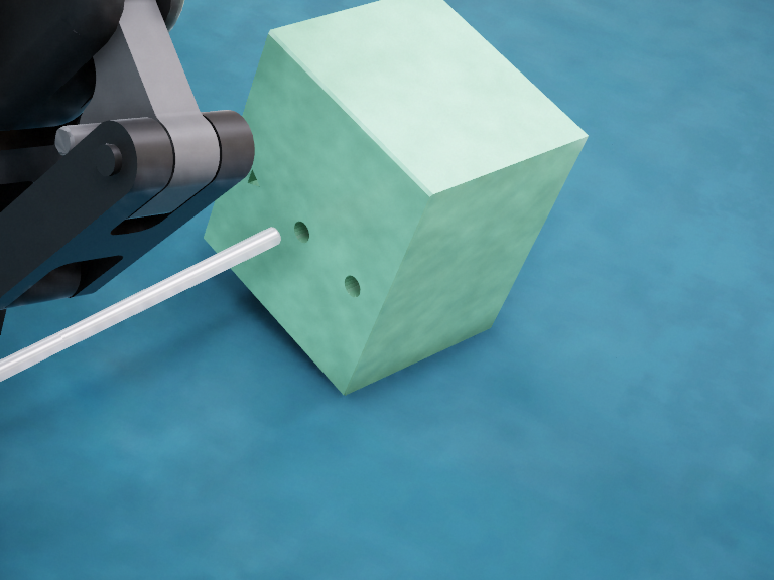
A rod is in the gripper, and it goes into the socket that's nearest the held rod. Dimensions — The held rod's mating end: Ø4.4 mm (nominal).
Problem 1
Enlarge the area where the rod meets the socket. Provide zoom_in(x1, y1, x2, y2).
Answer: zoom_in(170, 160, 330, 320)
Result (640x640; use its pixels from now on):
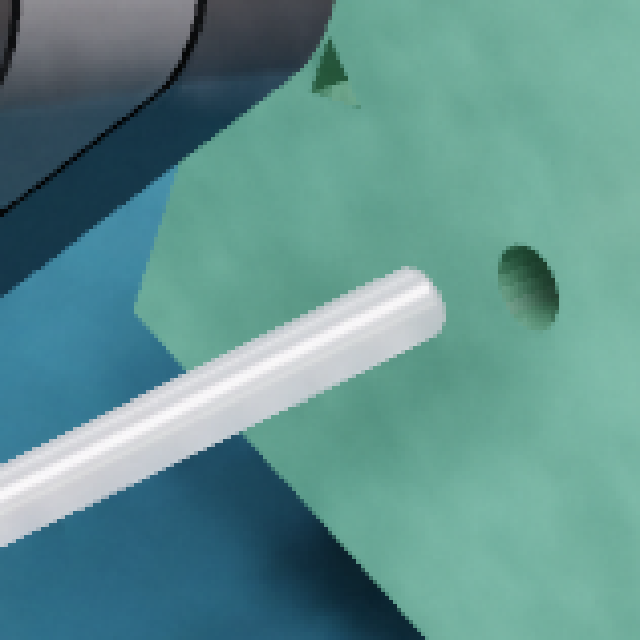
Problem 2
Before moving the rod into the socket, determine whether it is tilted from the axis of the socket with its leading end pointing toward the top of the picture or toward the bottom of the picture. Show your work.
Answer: Leading end at x=426, y=298
20 mm back along its center line: x=148, y=434
If it were straight, that would be at x=152, y=398
The difference has a component of 32.2 px toward the bottom of the picture
At about 17.82 px/mm, that's 32.2 / 17.82 = 1.8 mm
Its tail end leans asin(1.8 / 20) = 5° that way, so its leading end points toward the top of the picture
Final answer: up
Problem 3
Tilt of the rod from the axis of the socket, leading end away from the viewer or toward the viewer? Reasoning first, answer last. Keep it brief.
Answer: Leading end at x=426, y=298
20 mm back along its center line: x=148, y=434
If it were straight, that would be at x=152, y=398
The difference has a component of 19.8 px away from the viewer
At about 9.86 px/mm, that's 19.8 / 9.86 = 2.0 mm
Its tail end leans asin(2.0 / 20) = 6° that way, so its leading end points toward the viewer
Final answer: toward
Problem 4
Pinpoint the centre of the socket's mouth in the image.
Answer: x=528, y=287
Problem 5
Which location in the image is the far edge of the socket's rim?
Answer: x=502, y=297
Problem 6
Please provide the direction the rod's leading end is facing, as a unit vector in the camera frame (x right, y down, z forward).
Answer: [0.74, -0.40, 0.54]
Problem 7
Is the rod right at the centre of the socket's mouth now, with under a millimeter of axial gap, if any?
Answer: no
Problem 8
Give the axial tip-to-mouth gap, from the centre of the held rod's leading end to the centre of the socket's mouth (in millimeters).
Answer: 6.8
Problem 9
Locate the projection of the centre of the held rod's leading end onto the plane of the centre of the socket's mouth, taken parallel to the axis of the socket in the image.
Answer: x=515, y=265
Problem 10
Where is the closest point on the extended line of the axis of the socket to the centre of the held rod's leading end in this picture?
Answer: x=439, y=320
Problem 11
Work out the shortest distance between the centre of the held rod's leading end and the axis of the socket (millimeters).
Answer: 1.5
